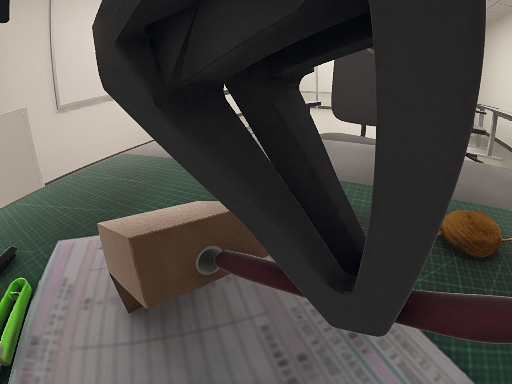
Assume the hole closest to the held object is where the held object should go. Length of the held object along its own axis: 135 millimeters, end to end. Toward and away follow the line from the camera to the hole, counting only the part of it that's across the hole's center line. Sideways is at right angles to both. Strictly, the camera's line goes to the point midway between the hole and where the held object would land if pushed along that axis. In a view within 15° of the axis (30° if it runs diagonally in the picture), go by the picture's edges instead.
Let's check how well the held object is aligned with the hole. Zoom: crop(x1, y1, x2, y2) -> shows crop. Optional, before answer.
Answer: crop(190, 210, 290, 310)
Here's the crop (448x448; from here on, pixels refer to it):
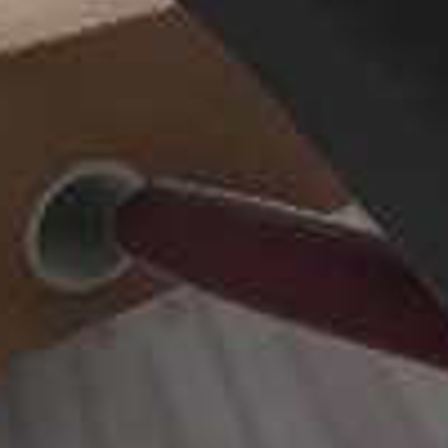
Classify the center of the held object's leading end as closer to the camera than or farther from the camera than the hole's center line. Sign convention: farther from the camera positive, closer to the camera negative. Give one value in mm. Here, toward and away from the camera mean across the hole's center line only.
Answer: 1.8
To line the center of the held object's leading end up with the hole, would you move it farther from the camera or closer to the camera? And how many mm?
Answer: Closer, 1.8 mm
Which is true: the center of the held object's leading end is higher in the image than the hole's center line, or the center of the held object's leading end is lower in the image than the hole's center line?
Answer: Higher
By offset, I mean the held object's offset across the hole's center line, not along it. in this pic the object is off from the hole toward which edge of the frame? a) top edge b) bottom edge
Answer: a
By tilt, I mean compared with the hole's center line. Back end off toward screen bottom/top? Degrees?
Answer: Toward screen bottom, 2°
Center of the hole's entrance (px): (91, 226)
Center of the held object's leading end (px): (131, 214)
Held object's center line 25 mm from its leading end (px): (367, 288)
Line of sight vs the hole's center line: 37°
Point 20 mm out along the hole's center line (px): (261, 276)
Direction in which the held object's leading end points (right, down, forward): [-0.71, -0.02, 0.70]
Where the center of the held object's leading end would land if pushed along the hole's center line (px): (114, 210)
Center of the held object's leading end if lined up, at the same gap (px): (107, 231)
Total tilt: 2°
